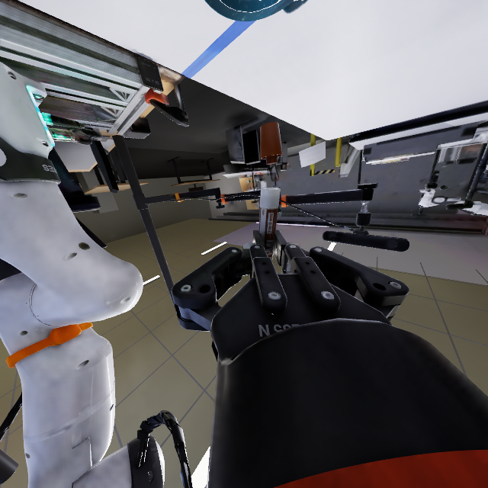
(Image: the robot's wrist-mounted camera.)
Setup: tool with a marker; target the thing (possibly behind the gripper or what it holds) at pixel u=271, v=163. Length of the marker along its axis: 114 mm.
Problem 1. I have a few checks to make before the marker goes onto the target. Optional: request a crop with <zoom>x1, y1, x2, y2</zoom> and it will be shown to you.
<zoom>220, 140, 320, 240</zoom>
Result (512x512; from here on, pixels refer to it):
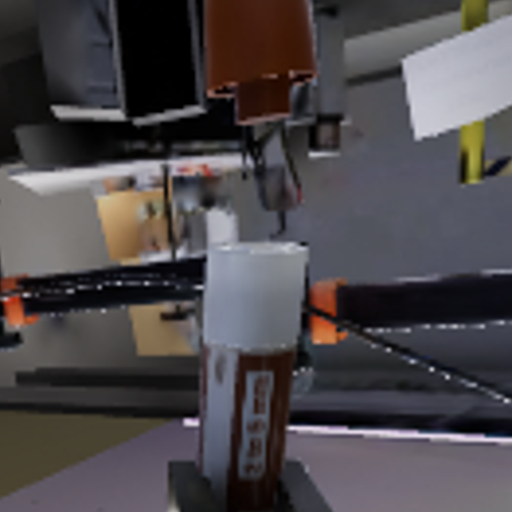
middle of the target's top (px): (263,119)
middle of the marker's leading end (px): (257,246)
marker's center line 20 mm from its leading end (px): (248,357)
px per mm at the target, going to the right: 6.1
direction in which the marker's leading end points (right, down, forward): [0.02, -0.90, -0.43]
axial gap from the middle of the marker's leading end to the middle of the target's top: 20.1 mm
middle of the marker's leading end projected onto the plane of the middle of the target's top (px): (248,122)
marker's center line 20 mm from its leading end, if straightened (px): (265,357)
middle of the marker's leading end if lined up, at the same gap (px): (272,244)
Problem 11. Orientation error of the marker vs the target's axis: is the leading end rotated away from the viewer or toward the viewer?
toward
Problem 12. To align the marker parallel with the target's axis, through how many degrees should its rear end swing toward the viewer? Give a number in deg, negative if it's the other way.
3
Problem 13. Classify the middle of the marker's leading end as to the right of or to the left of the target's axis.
left
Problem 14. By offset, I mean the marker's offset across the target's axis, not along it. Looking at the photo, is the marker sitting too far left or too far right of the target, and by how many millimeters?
Too far left, 2.6 mm
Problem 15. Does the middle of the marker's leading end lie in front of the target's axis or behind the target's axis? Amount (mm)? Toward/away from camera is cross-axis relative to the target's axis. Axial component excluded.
Can't tell exactly from this view: somewhere between 22.0 mm in front and 7.0 mm behind. I'd look again from closer, or from another side.
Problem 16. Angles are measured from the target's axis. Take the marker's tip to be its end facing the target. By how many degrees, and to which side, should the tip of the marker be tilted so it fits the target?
9° to the left
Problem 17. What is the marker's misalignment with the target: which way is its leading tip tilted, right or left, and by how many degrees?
Right, 9 degrees
